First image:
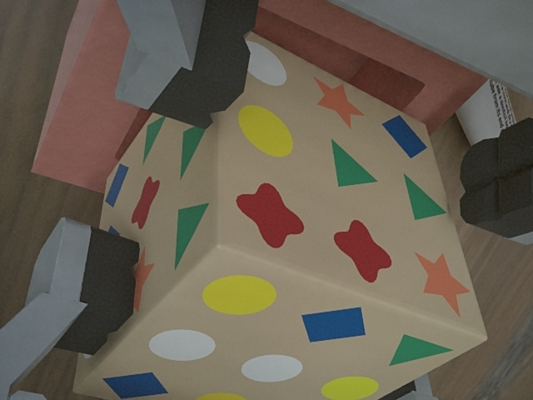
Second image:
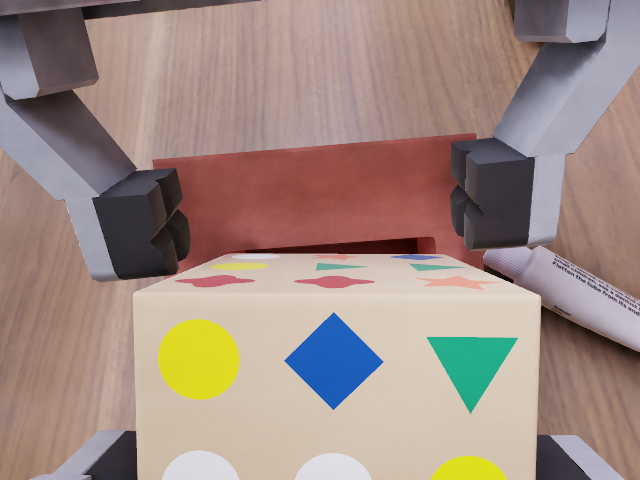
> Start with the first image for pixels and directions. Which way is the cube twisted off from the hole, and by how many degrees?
Clockwise, 4°

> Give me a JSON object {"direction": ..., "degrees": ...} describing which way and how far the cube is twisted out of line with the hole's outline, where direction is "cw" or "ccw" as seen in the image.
{"direction": "cw", "degrees": 4}

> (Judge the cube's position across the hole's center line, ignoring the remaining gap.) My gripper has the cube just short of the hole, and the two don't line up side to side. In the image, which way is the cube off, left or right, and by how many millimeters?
Left, 0.8 mm

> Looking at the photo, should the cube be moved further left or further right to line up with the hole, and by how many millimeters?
Further right, 0.8 mm
